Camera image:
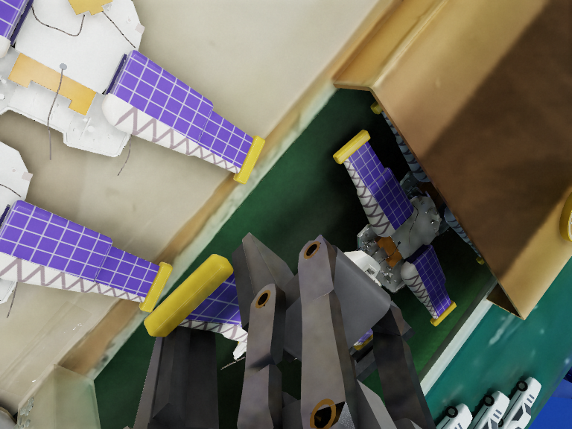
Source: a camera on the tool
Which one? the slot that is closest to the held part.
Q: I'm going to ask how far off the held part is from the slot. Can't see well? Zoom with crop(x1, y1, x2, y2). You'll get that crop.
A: crop(330, 280, 430, 380)
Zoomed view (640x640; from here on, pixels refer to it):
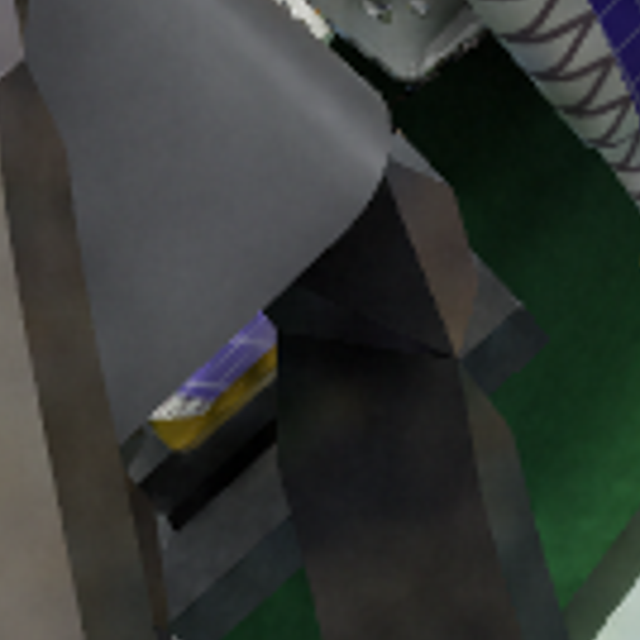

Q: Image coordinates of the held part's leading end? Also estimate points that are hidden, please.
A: (268, 349)

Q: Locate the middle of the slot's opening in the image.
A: (237, 434)

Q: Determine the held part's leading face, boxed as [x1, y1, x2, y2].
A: [155, 243, 383, 455]

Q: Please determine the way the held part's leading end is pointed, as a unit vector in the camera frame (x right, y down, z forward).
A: [0.42, 0.30, 0.85]

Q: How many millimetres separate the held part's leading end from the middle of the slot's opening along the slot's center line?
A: Hard to tell at this size: probably 0 to 28 mm. A closer look would help.

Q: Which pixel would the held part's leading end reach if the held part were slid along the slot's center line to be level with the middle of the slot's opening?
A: (289, 366)

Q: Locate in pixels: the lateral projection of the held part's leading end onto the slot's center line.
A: (214, 419)

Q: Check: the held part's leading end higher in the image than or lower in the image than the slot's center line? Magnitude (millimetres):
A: higher, 9.8 mm

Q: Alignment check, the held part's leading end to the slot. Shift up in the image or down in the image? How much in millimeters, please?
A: down, 9.8 mm

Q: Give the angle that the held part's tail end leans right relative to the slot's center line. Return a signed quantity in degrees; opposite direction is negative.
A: -2

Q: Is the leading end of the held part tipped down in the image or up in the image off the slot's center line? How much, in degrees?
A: up, 7°

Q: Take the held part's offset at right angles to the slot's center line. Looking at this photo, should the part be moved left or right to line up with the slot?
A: It should be moved left.

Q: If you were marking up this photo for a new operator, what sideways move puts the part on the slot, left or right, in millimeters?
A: Left, 9.3 mm

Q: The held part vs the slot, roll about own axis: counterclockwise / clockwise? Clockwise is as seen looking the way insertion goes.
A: clockwise

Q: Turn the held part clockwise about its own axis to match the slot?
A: no

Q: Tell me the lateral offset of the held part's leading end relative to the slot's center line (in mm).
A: 13.5 mm
